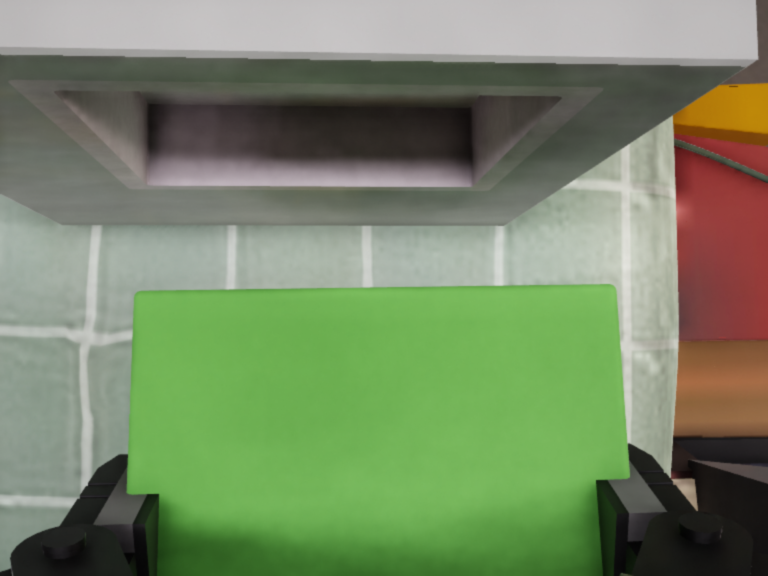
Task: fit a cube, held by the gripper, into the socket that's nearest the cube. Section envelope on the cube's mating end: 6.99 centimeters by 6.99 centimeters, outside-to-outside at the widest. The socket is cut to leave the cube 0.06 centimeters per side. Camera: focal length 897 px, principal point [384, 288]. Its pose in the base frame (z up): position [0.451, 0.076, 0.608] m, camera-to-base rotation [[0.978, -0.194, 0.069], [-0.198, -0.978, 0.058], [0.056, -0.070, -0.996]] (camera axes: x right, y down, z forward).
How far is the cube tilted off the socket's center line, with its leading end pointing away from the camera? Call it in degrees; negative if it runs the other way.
8

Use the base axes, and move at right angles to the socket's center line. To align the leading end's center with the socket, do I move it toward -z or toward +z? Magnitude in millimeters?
4.5 mm +z

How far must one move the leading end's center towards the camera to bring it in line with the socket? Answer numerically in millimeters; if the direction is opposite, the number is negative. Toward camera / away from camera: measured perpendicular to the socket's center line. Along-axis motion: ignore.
4.6

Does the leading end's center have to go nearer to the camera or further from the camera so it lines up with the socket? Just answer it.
nearer

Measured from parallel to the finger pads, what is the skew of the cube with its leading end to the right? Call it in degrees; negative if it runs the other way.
0

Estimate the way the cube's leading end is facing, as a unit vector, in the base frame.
[0.19, 0.97, -0.14]

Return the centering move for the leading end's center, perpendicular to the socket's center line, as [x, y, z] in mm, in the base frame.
[-10.2, 2.0, 4.5]

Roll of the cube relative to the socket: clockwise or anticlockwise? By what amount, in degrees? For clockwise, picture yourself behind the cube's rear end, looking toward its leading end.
2° anticlockwise
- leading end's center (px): [371, 324]
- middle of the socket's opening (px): [313, 149]
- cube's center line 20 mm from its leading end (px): [373, 436]
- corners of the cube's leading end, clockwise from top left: [131, 286], [617, 282], [525, 349], [207, 352]
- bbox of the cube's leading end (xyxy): [131, 282, 617, 352]
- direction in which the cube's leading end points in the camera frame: [-0.02, -0.98, 0.21]
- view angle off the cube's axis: 80°
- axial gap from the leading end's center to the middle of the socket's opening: 31.1 mm
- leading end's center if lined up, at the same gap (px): [313, 324]
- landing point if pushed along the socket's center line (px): [370, 155]
